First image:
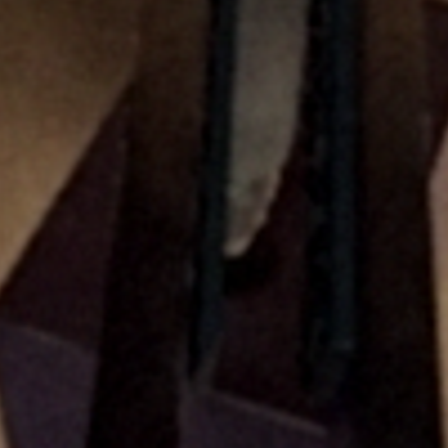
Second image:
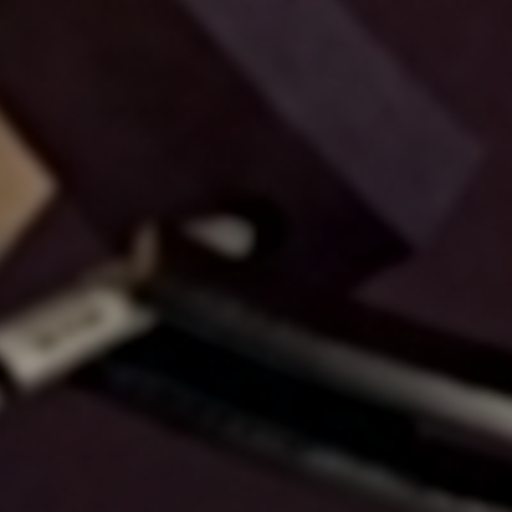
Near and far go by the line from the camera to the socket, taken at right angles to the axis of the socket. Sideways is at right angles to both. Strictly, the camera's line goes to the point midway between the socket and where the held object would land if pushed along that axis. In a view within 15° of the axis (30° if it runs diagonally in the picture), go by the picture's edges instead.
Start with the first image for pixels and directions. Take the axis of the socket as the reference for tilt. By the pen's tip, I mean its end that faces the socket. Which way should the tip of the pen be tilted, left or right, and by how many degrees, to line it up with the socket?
Right, 4.9 degrees
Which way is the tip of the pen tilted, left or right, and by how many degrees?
Left, 4.9 degrees
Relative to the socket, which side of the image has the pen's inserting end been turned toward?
Left
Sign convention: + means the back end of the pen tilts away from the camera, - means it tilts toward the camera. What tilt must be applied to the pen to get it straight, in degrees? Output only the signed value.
-3.9
